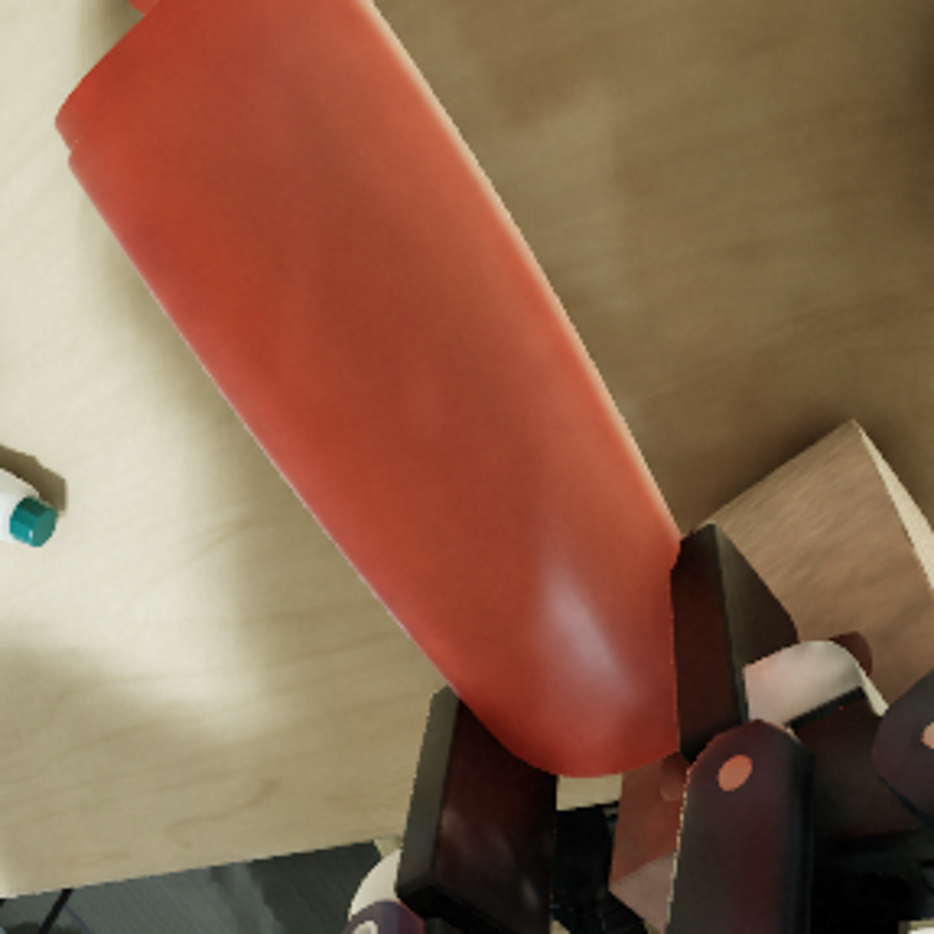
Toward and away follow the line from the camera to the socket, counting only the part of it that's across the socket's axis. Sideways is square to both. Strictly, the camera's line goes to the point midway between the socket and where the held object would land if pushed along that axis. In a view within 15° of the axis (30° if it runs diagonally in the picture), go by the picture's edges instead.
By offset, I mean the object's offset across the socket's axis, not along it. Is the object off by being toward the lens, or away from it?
Away from the lens, 10.6 mm.
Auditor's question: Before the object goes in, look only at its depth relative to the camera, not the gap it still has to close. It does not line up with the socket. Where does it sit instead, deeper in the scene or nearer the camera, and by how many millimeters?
Deeper in the scene, 10.6 mm
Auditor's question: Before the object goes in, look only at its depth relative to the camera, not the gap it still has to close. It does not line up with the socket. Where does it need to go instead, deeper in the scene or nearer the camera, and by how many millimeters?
Nearer the camera, 10.6 mm
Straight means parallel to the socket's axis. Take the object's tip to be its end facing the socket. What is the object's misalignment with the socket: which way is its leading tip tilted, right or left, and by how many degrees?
Left, 12 degrees
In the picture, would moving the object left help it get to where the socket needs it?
No
